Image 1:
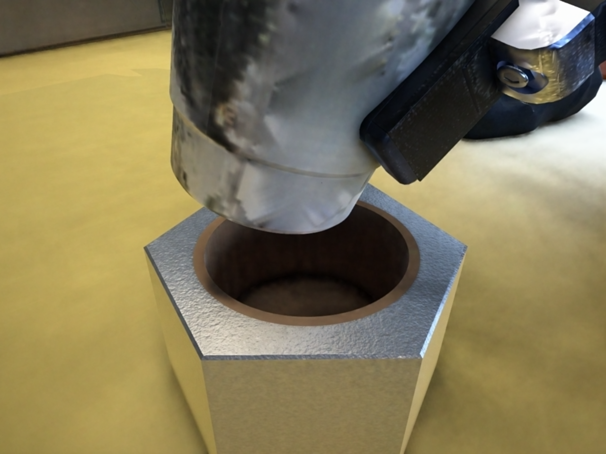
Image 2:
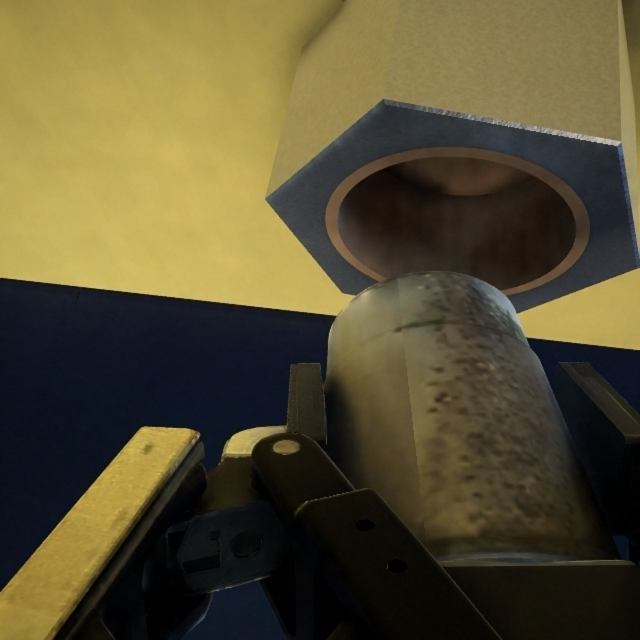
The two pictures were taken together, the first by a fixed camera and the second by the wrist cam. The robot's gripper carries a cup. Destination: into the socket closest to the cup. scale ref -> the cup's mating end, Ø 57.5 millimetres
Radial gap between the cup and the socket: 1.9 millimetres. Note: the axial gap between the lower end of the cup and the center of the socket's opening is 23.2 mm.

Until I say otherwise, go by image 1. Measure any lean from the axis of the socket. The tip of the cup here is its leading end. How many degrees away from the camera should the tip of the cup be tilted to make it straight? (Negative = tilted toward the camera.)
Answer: -2°
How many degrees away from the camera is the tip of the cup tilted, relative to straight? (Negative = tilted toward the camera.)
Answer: 2°
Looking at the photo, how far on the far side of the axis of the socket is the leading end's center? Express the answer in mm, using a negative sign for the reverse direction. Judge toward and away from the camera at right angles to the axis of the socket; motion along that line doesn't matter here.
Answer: -2.9
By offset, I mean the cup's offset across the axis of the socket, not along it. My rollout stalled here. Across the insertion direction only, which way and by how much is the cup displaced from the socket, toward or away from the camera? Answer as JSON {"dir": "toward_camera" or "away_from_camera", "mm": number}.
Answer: {"dir": "toward_camera", "mm": 2.9}
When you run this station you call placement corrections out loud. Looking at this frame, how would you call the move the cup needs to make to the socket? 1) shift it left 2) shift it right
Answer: 2
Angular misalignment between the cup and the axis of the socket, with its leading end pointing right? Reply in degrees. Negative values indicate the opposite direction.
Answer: -17
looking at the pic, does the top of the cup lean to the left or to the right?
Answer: right
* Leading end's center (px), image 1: (264, 181)
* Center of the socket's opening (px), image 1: (307, 245)
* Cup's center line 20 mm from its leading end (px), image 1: (285, 112)
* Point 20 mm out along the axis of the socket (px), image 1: (308, 186)
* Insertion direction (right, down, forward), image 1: [-0.01, 0.84, 0.55]
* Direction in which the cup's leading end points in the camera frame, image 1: [-0.30, 0.79, 0.54]
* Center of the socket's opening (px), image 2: (452, 235)
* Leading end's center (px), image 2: (421, 332)
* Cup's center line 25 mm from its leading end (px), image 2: (433, 414)
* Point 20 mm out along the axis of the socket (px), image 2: (445, 302)
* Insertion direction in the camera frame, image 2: [0.17, -0.88, 0.44]
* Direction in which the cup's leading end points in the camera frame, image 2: [-0.02, -0.77, 0.64]
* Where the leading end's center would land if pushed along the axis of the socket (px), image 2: (429, 256)
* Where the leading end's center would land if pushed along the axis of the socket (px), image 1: (267, 251)
